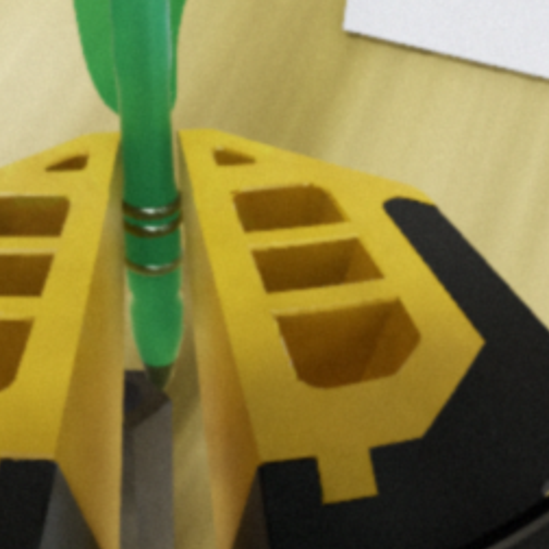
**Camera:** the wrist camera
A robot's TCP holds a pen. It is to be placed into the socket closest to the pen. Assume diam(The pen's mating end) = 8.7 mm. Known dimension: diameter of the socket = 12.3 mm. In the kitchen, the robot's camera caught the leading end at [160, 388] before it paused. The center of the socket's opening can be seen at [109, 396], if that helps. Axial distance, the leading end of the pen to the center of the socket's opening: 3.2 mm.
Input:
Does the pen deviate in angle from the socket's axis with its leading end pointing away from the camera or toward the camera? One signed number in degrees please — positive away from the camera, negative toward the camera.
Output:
11.5
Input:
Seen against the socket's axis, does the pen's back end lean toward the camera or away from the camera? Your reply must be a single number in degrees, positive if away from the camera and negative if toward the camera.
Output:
-11.5
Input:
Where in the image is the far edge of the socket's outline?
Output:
[109, 378]
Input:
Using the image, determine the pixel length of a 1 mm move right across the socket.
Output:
5.6
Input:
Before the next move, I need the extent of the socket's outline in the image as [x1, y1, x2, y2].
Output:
[75, 378, 143, 415]
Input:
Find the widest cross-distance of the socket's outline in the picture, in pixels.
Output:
68 px
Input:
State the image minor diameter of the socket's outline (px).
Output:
37 px
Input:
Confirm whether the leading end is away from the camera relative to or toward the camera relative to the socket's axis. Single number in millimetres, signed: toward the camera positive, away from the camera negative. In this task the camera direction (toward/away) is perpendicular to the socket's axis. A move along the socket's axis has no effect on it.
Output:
3
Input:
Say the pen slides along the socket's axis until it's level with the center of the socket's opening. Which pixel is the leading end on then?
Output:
[161, 402]
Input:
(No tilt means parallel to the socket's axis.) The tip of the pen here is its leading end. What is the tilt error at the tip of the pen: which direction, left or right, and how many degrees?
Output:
Right, 1.8°
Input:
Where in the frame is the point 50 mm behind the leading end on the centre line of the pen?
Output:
[146, 139]
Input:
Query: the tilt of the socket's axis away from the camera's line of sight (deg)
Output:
54.5°
